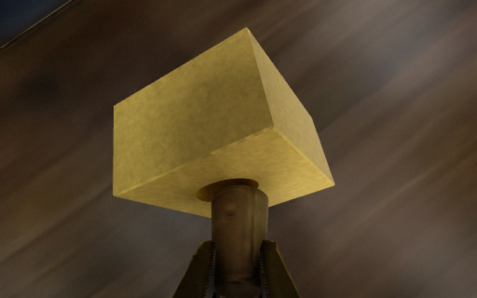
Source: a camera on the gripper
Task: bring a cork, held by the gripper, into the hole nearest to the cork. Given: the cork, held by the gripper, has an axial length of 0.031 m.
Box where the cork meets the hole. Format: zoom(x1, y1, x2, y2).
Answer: zoom(170, 138, 330, 298)
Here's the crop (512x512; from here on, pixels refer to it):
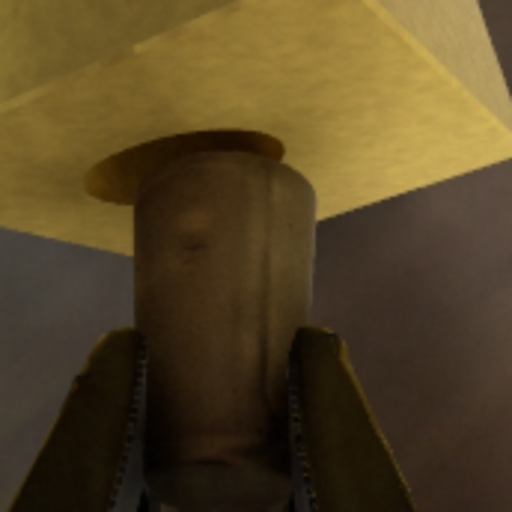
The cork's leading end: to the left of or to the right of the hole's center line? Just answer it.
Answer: Right
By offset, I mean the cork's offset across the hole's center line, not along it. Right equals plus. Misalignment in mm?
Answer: 3.9 mm
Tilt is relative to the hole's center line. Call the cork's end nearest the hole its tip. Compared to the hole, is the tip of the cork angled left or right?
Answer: Right.
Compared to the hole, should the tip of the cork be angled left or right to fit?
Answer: Left.
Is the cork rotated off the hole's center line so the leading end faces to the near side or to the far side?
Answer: Far side
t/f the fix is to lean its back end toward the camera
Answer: false
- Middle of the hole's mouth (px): [185, 170]
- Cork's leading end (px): [225, 201]
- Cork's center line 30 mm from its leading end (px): [218, 480]
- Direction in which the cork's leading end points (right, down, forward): [0.02, -0.75, 0.66]
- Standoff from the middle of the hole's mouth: 4.4 mm
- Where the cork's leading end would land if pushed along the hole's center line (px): [218, 164]
